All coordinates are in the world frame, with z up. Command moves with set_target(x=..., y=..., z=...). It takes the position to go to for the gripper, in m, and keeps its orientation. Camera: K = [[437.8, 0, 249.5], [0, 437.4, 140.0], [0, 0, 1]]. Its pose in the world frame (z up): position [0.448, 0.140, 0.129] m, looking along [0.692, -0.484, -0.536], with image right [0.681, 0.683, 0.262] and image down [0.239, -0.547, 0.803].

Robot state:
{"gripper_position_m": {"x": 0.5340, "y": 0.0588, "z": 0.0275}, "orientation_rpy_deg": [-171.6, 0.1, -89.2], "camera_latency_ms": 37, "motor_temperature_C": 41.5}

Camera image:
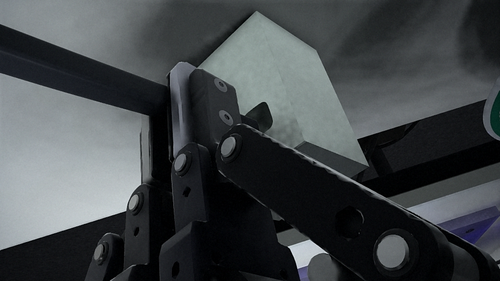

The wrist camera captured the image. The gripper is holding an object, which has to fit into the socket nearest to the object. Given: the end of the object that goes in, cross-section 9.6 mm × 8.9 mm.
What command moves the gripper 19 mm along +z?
set_target(x=0.5340, y=0.0588, z=0.0465)
